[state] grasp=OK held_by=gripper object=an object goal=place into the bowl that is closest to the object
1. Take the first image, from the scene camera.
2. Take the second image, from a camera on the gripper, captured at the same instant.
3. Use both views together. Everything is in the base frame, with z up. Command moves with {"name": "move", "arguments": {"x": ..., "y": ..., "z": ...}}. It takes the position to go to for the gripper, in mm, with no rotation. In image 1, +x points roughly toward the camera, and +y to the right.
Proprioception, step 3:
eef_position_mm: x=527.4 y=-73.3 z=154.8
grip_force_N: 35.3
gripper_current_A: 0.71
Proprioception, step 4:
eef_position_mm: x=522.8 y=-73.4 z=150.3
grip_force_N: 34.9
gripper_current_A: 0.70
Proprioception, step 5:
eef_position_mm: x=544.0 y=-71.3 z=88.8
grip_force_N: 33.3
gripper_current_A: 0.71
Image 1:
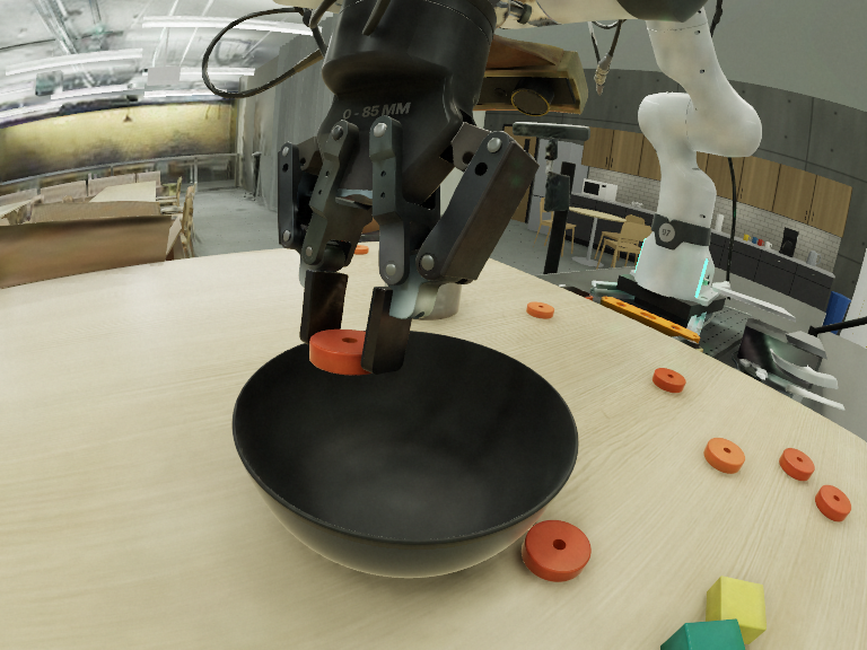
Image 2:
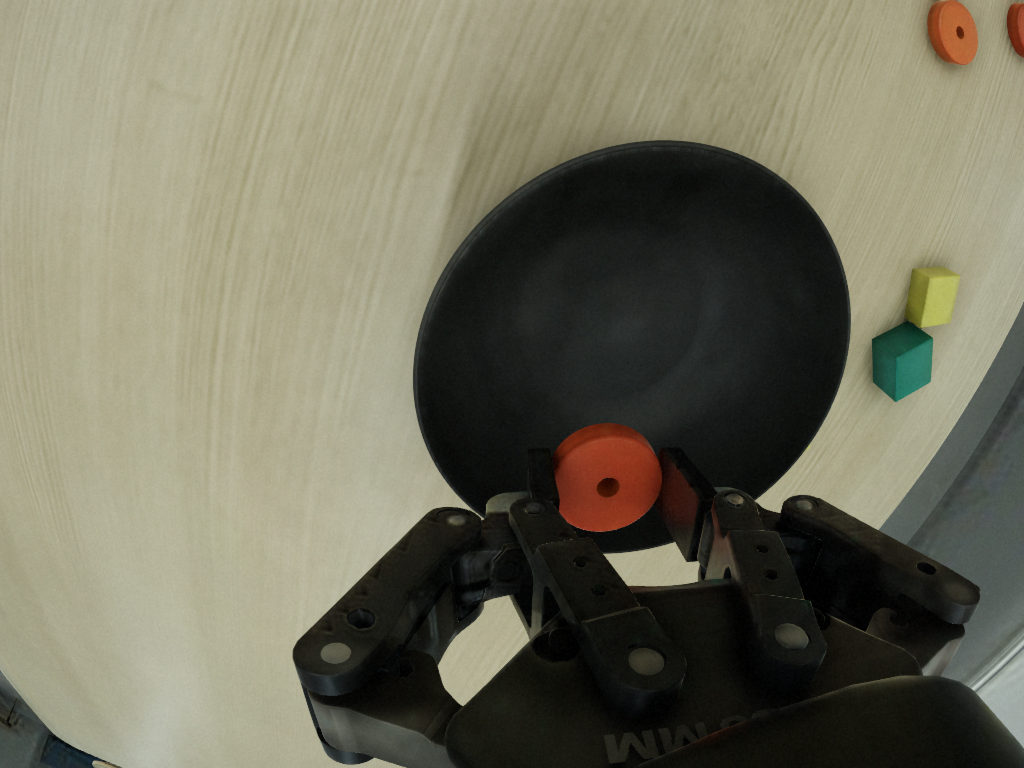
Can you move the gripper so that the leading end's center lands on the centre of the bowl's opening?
{"name": "move", "arguments": {"x": 541.7, "y": -41.5, "z": 68.7}}
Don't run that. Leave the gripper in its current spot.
{"name": "move", "arguments": {"x": 544.0, "y": -71.3, "z": 88.8}}
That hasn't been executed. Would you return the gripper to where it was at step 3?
{"name": "move", "arguments": {"x": 527.4, "y": -73.3, "z": 154.8}}
